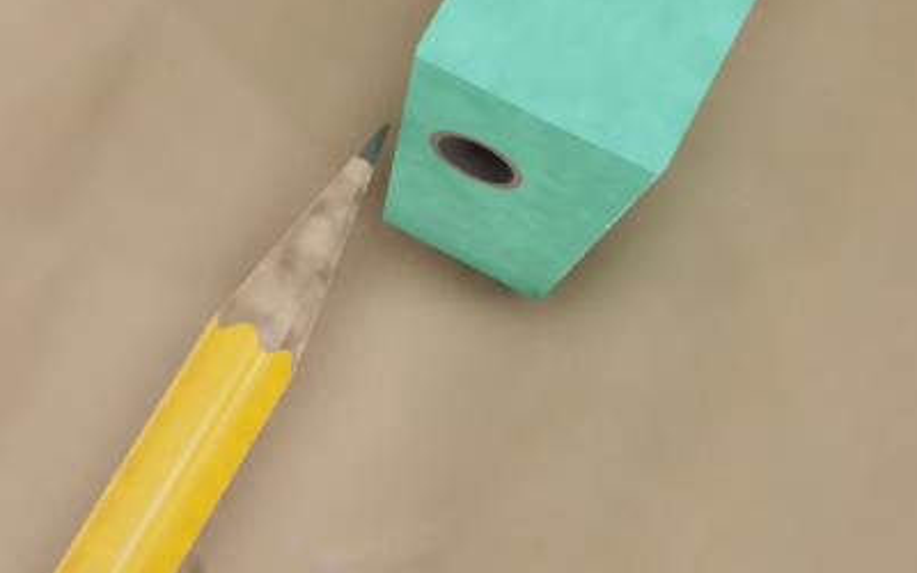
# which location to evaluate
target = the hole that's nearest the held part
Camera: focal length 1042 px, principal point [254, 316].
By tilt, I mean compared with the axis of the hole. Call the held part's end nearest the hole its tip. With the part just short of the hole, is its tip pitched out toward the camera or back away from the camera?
Back away from the camera

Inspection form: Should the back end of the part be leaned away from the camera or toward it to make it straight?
The back end should be leaned 3° away from the camera.

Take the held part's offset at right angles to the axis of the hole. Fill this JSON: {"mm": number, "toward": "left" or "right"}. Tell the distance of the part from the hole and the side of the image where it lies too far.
{"mm": 7.2, "toward": "left"}
